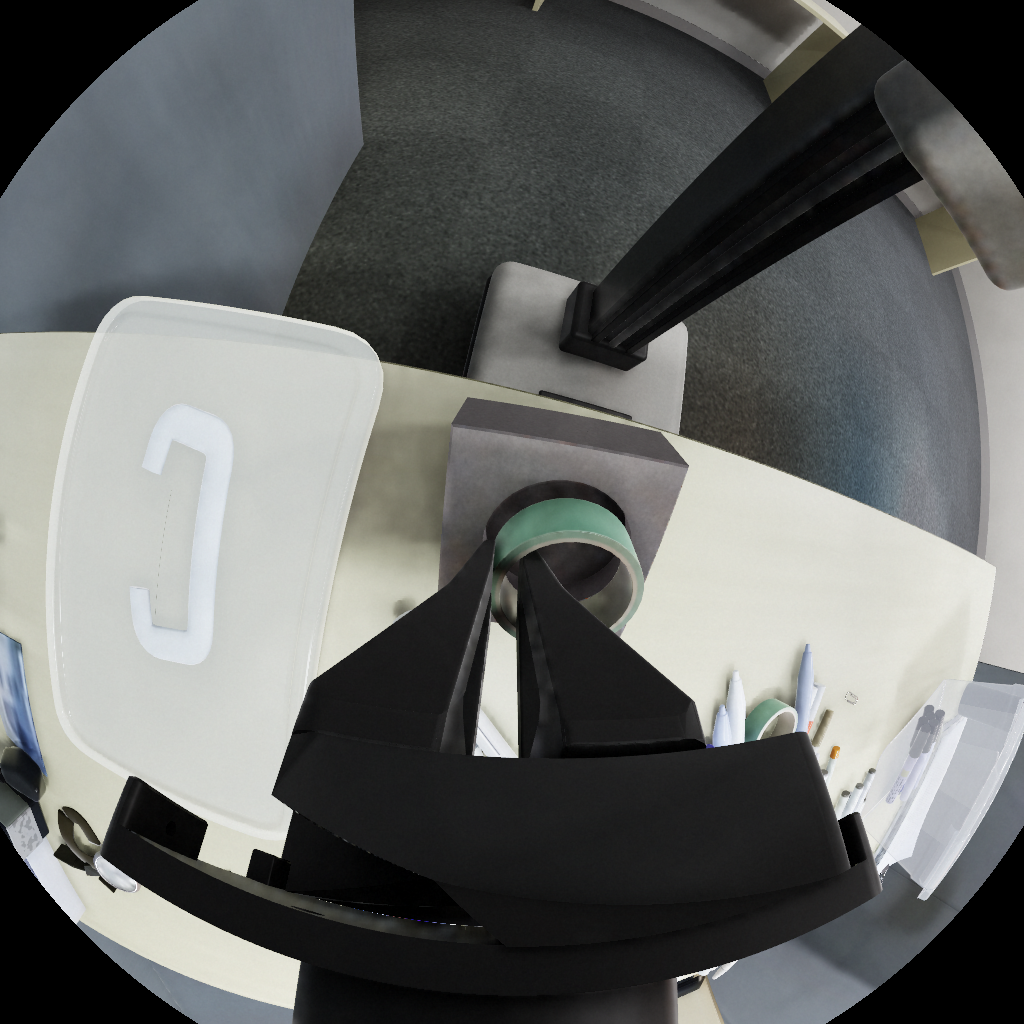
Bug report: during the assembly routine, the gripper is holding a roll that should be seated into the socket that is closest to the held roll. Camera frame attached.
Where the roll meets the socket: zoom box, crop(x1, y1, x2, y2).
crop(450, 390, 770, 710)
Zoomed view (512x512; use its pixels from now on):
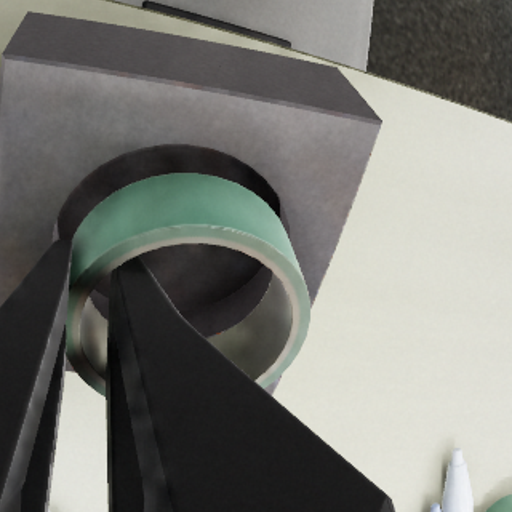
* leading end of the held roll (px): (179, 272)
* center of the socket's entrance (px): (172, 253)
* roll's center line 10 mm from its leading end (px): (183, 306)
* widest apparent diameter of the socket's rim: 238 px
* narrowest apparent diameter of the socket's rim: 197 px
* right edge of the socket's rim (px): (290, 241)
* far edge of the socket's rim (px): (180, 342)
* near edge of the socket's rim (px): (161, 144)
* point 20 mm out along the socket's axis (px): (177, 321)
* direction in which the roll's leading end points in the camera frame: [0.02, -0.50, 0.87]
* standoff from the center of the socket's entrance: 3 mm
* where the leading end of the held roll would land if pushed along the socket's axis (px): (178, 262)
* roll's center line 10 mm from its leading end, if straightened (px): (182, 305)
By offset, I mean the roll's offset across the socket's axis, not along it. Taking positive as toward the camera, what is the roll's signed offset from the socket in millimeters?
-2 mm
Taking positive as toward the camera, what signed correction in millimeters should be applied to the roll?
+2 mm
